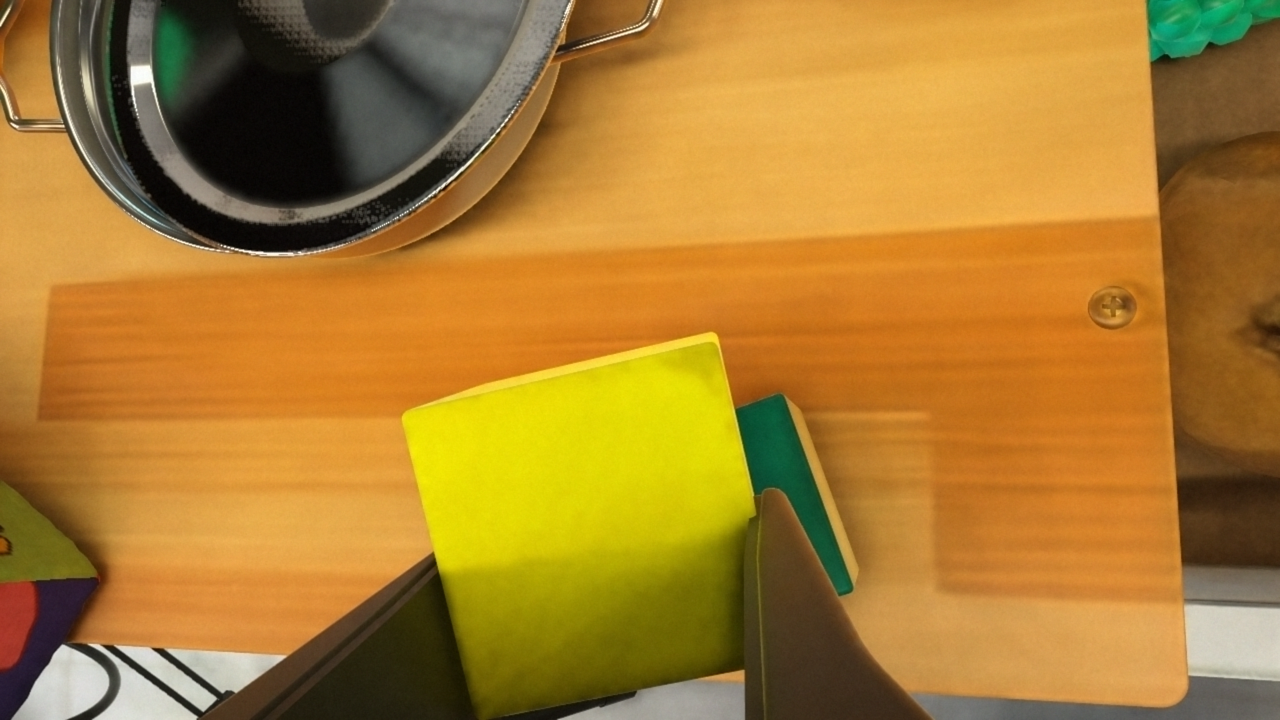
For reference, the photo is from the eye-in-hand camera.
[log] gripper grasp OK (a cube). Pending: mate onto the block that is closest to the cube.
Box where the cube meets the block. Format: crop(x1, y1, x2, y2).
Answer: crop(350, 160, 910, 720)
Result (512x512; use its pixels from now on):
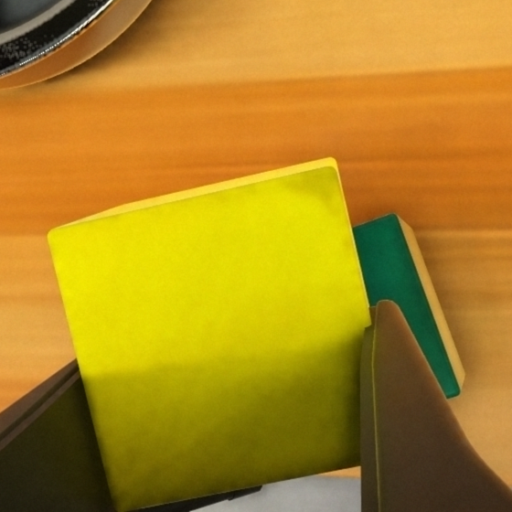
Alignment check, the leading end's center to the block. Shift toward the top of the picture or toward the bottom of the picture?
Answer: Down
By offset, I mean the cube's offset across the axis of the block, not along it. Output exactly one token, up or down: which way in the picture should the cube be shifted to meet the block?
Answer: down
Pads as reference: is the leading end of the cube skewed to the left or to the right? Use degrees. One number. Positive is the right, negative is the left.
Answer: -5
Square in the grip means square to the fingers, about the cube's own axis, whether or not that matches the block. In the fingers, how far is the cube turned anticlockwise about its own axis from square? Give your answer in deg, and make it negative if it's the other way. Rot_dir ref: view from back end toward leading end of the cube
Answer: 1
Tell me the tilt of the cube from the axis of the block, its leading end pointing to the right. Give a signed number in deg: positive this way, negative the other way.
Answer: -10
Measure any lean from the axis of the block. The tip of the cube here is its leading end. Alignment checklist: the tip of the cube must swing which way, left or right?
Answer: right
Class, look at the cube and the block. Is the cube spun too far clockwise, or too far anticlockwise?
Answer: clockwise
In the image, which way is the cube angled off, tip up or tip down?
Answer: Tip up
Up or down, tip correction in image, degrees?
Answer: Down 11°
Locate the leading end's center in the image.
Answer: [250, 289]
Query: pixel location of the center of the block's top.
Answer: [337, 330]
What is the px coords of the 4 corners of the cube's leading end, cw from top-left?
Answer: [118, 205], [334, 155], [384, 374], [169, 417]
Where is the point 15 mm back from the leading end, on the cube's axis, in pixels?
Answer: [238, 314]
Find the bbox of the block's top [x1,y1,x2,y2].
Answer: [224, 210, 462, 451]
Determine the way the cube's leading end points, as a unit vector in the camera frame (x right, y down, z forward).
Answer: [0.08, -0.06, 0.99]
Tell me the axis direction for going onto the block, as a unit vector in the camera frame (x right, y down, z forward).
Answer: [0.26, 0.13, 0.96]
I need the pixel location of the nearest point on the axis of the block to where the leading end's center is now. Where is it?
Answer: [308, 338]
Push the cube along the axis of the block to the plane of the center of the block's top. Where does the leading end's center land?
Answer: [288, 289]
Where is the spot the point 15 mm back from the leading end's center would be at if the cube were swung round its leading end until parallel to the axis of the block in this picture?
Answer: [215, 288]
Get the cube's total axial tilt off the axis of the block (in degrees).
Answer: 15°
